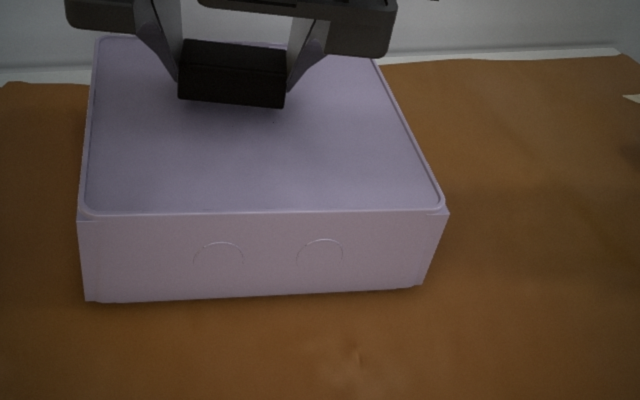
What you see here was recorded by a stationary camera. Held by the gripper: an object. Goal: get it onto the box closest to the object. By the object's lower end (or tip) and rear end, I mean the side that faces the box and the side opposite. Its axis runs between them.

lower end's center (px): (232, 91)
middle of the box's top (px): (255, 114)
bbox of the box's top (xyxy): [82, 37, 444, 214]
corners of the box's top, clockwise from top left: (99, 37), (366, 50), (444, 207), (82, 214)
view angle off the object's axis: 59.1°
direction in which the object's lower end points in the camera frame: [-0.15, 0.76, 0.63]
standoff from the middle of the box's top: 3.2 mm
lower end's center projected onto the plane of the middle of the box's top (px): (231, 97)
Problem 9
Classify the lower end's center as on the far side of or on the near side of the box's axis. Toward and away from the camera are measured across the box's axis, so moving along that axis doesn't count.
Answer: far side
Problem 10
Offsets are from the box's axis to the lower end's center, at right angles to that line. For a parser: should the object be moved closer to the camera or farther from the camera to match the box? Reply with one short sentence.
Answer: It should be moved closer to the camera.
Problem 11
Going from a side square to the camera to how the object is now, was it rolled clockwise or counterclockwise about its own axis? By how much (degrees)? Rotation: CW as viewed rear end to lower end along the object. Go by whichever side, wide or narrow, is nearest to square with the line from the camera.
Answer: clockwise, 0.3°
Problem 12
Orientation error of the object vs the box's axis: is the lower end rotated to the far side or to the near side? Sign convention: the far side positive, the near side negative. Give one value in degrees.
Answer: -1.4
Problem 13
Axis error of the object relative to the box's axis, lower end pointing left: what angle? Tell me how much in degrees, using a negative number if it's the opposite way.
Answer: -0.5
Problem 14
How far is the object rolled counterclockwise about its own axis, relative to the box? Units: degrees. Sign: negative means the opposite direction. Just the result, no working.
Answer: -8.4
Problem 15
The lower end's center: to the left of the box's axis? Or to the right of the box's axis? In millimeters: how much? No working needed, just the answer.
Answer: left, 12.2 mm
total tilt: 1.5°
